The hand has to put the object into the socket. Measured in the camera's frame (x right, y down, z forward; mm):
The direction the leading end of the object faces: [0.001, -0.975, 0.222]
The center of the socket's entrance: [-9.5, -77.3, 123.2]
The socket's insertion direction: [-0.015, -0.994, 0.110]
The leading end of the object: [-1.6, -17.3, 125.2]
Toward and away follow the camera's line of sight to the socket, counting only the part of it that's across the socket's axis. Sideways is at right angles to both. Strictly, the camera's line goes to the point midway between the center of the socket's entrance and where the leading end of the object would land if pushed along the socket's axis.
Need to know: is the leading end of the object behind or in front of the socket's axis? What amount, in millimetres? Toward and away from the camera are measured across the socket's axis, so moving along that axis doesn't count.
Behind, 8.4 mm
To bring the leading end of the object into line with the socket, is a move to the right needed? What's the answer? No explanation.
No
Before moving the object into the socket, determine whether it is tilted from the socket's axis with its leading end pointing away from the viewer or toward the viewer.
Away
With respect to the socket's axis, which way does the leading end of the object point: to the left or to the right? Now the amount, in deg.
Right, 1 degree
